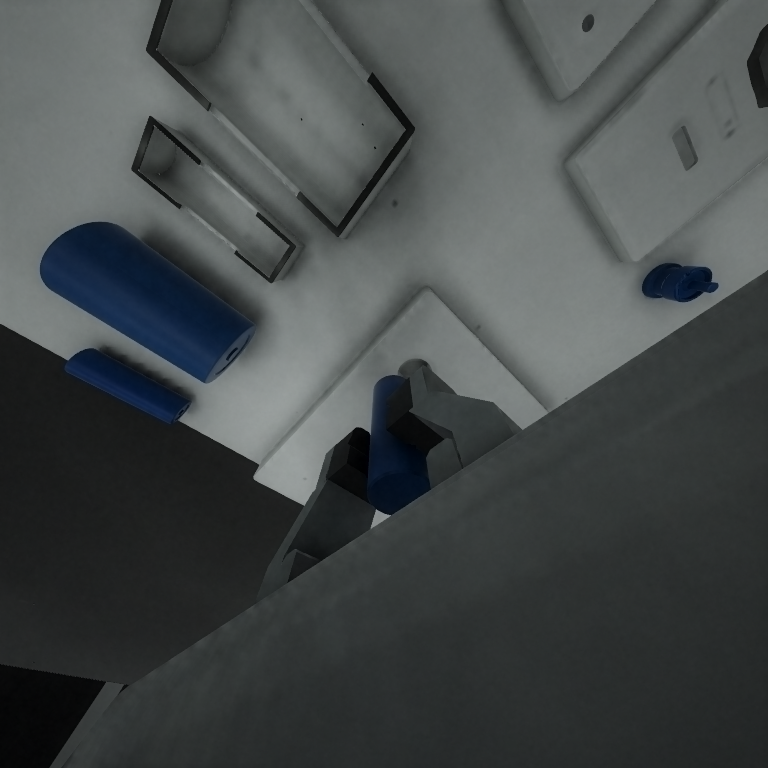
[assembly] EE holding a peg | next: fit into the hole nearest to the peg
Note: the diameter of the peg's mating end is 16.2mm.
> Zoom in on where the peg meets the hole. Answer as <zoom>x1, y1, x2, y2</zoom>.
<zoom>290, 320, 550, 580</zoom>
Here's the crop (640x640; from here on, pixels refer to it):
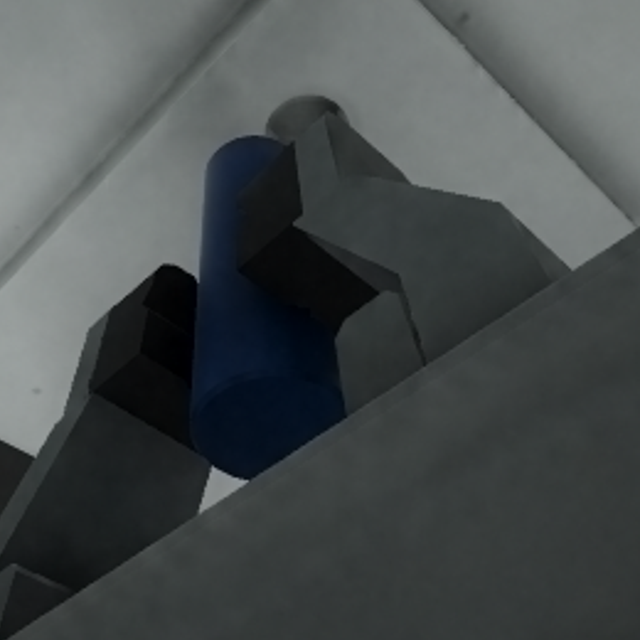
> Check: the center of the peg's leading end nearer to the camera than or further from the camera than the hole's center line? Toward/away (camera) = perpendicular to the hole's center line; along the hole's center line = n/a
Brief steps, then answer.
Leading end at [253, 177], hole at [307, 134]
Gap along the axis ≈ 20.9 mm
Pushed straight in, it lands at [249, 123]
Its miss has a component of 20.4 px nearer to the camera
Scale that way ≈ 4.56 px/mm
Offset = 20.4 / 4.56 = 4.5 mm
=> nearer
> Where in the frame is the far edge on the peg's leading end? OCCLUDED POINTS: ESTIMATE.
[260, 218]
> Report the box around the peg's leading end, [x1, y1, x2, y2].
[204, 134, 301, 218]
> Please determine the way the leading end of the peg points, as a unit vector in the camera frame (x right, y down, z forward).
[-0.01, -0.47, 0.88]
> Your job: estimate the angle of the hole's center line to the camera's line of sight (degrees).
27
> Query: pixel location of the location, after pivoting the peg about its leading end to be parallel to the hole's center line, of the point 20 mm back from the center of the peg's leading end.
[258, 251]
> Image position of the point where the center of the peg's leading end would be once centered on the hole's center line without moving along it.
[321, 190]
